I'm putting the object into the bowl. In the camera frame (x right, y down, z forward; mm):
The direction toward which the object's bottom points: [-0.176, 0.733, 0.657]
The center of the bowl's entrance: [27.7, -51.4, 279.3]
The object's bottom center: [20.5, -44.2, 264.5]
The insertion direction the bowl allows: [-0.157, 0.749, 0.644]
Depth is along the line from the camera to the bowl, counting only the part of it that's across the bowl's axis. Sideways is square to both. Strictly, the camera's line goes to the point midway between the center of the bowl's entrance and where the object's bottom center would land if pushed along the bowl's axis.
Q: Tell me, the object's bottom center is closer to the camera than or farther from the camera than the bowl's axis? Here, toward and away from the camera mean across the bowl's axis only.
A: Closer
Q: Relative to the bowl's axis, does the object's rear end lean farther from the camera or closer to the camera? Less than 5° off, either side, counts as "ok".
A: ok
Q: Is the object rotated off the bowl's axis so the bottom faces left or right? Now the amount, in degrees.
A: Left, 1°
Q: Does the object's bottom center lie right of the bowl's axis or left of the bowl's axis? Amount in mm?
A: Left, 5 mm
